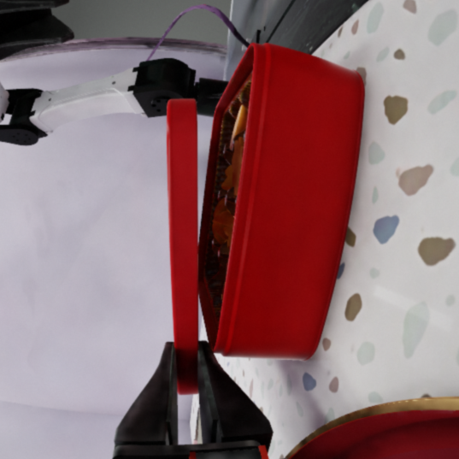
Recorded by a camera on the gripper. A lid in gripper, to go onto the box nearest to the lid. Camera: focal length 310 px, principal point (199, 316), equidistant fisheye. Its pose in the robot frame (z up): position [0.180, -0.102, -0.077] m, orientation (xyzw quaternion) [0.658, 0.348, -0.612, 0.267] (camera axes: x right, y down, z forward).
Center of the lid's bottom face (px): (192, 235)
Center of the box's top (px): (214, 195)
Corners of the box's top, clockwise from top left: (257, 30), (213, 366), (194, 276), (214, 109)
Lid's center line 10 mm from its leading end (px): (179, 235)
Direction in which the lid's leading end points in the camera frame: [1.00, -0.03, 0.05]
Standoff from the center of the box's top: 13 mm
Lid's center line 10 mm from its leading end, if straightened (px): (179, 233)
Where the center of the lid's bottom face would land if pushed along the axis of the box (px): (208, 236)
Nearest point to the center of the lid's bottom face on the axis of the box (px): (197, 193)
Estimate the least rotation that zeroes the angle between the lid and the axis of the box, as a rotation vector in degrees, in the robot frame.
[-7, -2, 0]
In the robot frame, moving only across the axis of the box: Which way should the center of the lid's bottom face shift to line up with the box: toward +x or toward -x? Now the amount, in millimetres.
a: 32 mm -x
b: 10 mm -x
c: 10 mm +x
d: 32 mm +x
b
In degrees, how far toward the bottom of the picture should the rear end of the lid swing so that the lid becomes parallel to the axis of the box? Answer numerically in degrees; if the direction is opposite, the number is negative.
-6.8
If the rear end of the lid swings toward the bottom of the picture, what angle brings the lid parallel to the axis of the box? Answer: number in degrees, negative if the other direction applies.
-6.8
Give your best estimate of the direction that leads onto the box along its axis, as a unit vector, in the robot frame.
[0.00, 0.00, -1.00]
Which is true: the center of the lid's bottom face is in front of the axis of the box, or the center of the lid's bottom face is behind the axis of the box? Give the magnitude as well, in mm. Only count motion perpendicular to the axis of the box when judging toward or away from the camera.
Hard to tell from this view: somewhere between 1 mm in front and 21 mm behind. A closer look or another angle would help.
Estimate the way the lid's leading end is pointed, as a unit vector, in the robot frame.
[-0.04, 0.11, -0.99]
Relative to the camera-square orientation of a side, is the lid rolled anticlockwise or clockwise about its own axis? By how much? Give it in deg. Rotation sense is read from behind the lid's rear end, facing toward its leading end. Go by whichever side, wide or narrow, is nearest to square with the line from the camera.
Clockwise, 14.0 deg
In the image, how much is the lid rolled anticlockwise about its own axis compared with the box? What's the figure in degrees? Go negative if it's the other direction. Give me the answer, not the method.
-5.2
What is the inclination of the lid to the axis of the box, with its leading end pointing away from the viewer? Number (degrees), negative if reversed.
-1.5
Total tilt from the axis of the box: 7.0 deg
